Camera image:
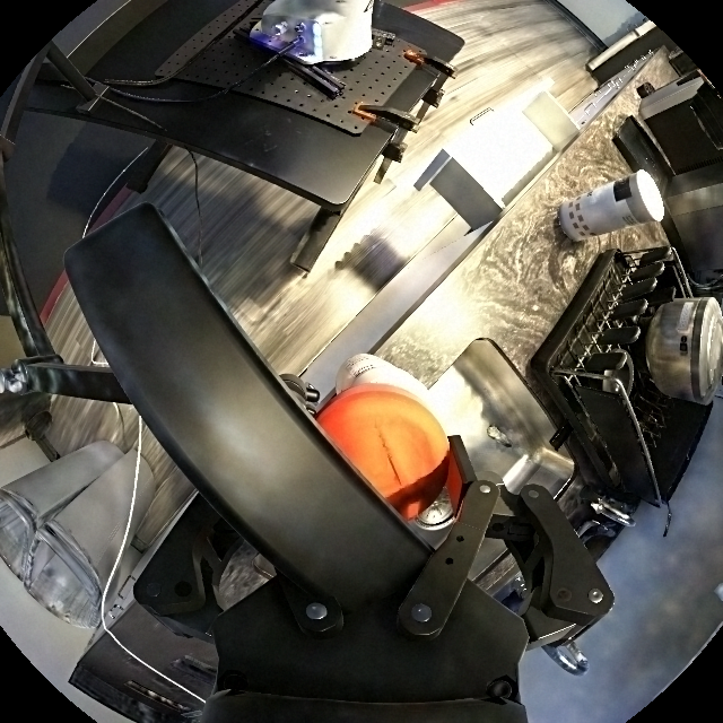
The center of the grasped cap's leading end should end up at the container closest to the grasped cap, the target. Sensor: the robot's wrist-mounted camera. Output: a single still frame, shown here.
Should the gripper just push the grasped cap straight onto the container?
Not yet. Swing the grasped cap's back end 12° to the right, pivoting on its leading end. Move the grasped cap 25 mm to the right. Then slide it straight on.
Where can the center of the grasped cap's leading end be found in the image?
(376, 444)
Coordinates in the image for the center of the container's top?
(394, 417)
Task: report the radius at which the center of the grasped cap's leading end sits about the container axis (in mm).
25 mm
